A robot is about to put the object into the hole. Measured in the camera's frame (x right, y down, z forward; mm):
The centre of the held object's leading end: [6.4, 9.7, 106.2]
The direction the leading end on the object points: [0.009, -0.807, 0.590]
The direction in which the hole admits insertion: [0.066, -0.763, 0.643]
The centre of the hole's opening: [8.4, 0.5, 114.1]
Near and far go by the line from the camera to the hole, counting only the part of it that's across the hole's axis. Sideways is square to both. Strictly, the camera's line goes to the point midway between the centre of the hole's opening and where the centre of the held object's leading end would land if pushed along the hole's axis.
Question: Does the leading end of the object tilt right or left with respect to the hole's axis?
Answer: left
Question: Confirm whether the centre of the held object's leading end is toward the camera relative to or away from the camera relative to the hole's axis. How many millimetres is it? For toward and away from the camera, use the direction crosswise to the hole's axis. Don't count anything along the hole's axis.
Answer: 0 mm
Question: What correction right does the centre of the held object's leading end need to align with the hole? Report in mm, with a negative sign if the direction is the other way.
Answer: 1
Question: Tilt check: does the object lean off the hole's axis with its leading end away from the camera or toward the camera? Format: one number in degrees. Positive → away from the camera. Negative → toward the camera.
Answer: -4
